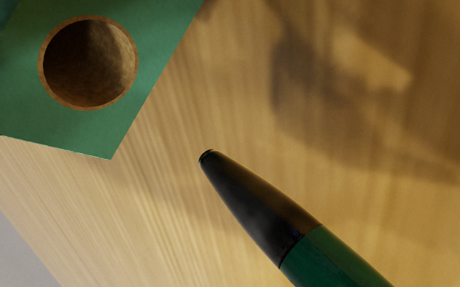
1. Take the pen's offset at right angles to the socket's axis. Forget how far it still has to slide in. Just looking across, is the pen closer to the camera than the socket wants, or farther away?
closer
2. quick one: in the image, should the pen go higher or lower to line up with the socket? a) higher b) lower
a
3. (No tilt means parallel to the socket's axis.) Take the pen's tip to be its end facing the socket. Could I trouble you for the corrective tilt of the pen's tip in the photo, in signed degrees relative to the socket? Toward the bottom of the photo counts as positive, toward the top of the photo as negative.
+9°
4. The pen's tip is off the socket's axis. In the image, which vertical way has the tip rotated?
Up
